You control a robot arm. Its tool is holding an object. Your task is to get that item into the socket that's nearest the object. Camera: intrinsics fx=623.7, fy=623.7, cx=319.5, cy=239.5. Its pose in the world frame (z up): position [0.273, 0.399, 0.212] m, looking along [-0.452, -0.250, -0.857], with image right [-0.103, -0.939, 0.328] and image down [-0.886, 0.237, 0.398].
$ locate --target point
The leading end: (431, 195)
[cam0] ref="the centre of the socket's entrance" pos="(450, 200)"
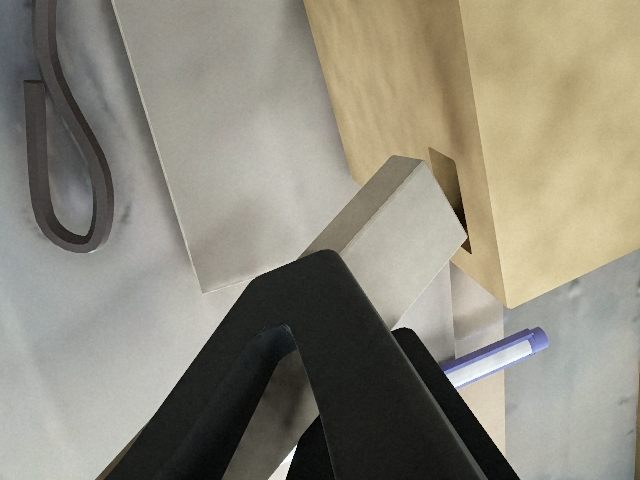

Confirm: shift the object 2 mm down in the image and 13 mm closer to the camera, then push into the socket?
No. That move goes the wrong way. Swing the object's tail end 24 degrees up in the image and 7 degrees farther from the camera, pivoting on its leading end. Move the object 2 mm down in the image and 13 mm farther from the camera. Then push it straight in.

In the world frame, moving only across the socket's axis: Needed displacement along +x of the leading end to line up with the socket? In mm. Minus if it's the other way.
-8

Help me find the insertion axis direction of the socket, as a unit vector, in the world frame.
[0.17, -0.98, 0.00]

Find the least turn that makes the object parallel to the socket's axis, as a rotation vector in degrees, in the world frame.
[-18, -3, -17]

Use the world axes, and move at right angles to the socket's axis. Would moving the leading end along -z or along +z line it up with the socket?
-z
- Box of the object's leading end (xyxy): [392, 153, 469, 237]
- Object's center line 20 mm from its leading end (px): (355, 282)
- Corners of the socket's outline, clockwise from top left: (427, 145), (455, 160), (472, 255), (445, 235)
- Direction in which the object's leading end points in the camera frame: [0.65, -0.71, 0.27]
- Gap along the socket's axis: 8 mm
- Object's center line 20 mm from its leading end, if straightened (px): (323, 242)
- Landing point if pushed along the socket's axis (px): (471, 178)
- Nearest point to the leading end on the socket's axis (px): (414, 216)
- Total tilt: 25 degrees
